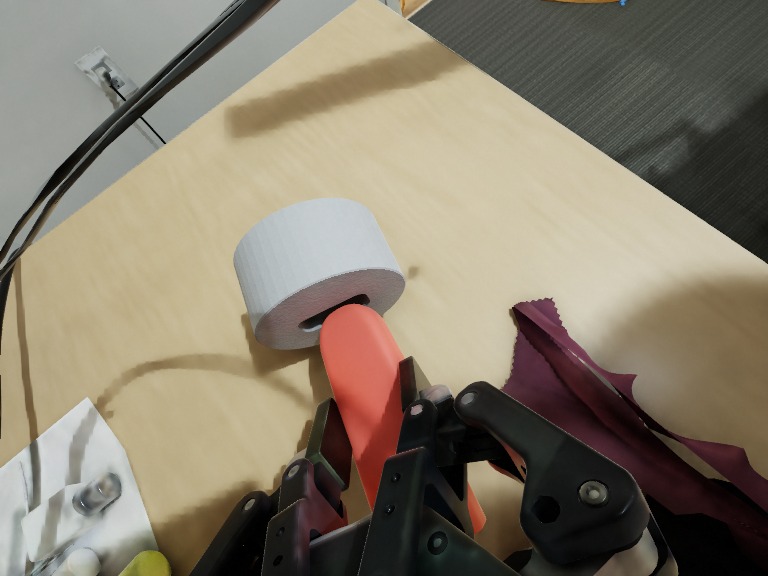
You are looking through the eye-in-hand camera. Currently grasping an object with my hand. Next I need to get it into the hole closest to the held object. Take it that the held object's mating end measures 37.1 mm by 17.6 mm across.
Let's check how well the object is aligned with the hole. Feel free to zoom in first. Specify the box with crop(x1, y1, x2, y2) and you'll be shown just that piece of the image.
crop(250, 230, 490, 470)
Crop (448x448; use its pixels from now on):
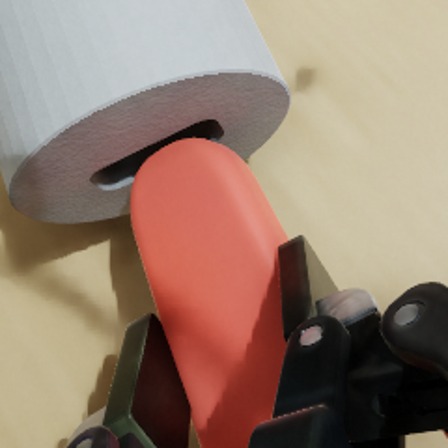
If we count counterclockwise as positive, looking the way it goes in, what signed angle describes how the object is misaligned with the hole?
16.2°
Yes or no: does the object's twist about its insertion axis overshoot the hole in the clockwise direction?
No
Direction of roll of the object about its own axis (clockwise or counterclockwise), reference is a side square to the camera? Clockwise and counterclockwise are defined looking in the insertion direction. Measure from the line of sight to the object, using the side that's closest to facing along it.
Counterclockwise
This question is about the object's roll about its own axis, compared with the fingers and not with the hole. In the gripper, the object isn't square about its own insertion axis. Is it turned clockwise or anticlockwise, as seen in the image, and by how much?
anticlockwise, 7.5°
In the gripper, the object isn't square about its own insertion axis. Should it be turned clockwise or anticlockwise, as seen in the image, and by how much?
clockwise, 7.5°
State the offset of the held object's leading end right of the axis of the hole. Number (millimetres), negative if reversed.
4.0
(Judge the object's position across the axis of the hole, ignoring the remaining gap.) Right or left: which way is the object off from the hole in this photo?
It's off to the right.
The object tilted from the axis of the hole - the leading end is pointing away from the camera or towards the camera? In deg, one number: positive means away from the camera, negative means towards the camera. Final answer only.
-0.4
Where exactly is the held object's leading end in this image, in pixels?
[172, 152]
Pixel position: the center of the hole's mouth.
[158, 156]
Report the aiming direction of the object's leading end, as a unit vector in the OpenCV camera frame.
[-0.40, -0.84, 0.38]
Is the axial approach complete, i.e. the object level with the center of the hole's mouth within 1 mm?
Yes
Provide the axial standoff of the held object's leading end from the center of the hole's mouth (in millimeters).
0.5
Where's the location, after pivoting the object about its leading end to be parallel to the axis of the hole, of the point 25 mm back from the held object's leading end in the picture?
[205, 233]
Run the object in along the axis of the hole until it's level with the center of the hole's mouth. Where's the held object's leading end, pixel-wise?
[172, 150]
